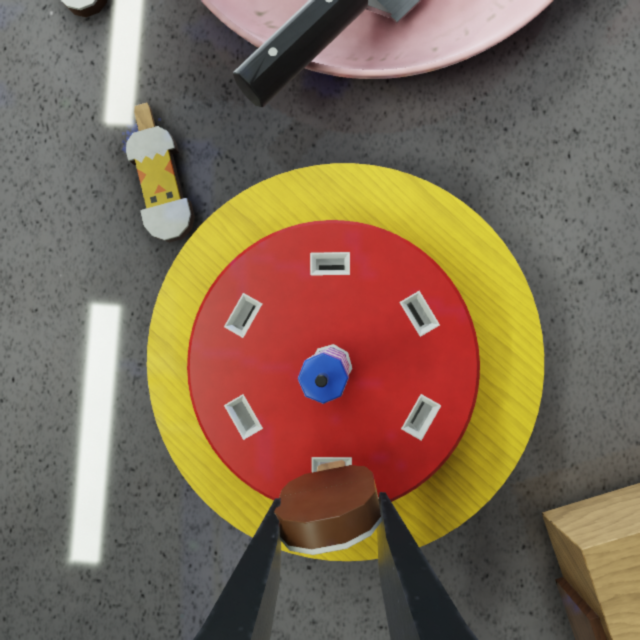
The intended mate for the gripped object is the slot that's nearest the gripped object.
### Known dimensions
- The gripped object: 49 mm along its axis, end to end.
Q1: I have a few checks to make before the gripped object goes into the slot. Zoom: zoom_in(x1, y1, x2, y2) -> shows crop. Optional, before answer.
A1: zoom_in(250, 400, 370, 520)
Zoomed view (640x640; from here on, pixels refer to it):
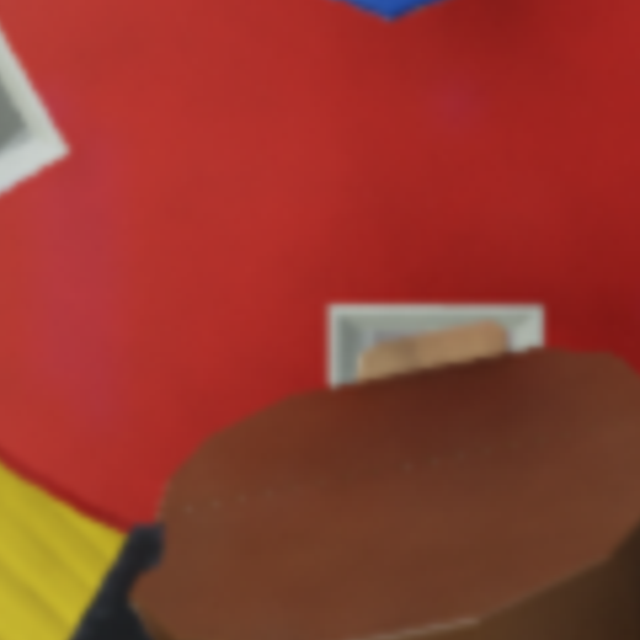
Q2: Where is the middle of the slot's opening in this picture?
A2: [436, 367]
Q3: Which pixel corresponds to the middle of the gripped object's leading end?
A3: [438, 340]
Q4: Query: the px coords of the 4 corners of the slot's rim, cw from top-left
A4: [345, 321], [526, 322], [527, 413], [346, 411]
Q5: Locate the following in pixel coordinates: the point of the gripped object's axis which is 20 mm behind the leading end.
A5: [427, 465]
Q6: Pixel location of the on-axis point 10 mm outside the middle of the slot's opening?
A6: [430, 410]
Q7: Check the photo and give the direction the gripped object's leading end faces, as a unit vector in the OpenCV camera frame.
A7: [0.05, -0.05, 1.00]
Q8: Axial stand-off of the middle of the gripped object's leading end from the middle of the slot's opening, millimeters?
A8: Unclear when looking along the axis: roughly 9 to 28 mm. A look from the side would help.
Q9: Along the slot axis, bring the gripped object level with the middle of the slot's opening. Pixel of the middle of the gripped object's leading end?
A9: [443, 297]
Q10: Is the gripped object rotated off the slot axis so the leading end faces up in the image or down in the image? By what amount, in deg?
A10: 5° up
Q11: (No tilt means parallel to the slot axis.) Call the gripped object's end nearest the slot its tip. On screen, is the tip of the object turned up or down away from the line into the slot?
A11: up
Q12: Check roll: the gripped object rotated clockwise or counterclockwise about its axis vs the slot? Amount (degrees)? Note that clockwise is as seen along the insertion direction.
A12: 12° counterclockwise
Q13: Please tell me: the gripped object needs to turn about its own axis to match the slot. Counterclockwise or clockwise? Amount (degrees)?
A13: 12° clockwise
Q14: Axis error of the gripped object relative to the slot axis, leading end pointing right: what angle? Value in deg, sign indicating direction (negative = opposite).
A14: 0
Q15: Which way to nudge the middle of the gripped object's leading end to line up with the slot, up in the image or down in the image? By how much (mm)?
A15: 5 mm down
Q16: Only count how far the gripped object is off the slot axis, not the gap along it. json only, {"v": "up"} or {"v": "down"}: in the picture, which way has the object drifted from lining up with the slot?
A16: {"v": "up"}
